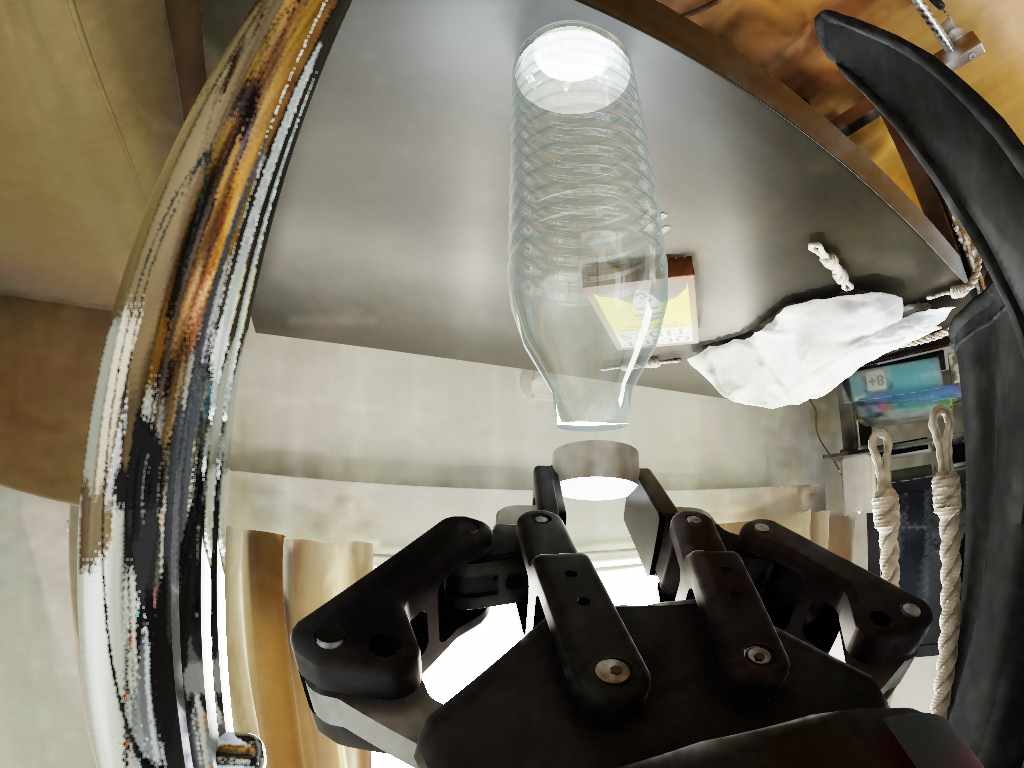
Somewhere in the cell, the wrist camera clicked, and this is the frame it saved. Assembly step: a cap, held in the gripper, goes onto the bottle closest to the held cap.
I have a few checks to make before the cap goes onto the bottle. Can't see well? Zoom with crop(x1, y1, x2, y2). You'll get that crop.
crop(540, 380, 680, 520)
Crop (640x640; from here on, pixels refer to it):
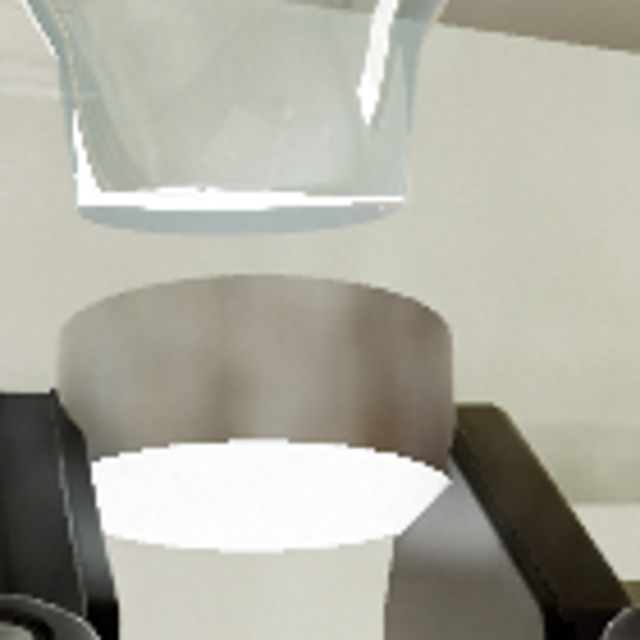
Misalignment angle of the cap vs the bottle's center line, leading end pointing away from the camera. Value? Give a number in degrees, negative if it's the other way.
13
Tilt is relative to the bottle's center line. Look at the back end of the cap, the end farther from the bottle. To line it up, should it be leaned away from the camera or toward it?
Away
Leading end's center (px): (254, 345)
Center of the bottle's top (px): (242, 208)
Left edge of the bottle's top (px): (73, 212)
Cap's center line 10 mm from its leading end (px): (254, 474)
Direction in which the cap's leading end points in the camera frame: [0.06, -0.89, 0.46]
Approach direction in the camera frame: [0.01, -0.97, 0.26]
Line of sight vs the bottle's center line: 80 deg
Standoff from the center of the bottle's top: 10.2 mm
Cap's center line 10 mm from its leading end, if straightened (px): (256, 479)
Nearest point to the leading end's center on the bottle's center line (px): (244, 344)
